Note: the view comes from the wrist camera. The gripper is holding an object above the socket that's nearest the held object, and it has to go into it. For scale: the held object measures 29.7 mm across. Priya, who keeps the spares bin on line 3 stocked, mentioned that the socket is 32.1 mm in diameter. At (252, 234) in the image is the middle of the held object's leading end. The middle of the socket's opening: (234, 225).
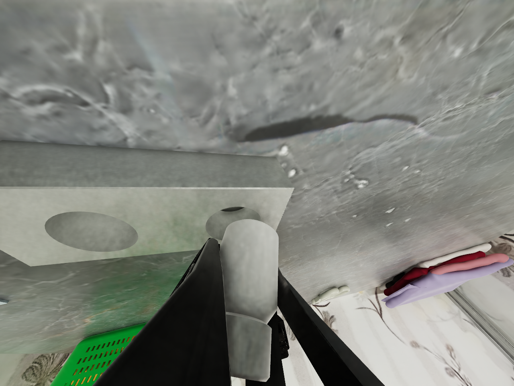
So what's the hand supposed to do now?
Tilt the object's rear end 18.8° to the right and 2.6° away from the viewer, pivoting on its leading end. Shift the object 9.2 mm to the left and 1.3 mm toward the viewer. Then push it straight in.
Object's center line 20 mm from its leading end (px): (245, 270)
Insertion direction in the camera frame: [-0.20, -0.66, 0.72]
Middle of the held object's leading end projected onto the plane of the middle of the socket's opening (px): (250, 224)
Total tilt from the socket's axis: 18.9°
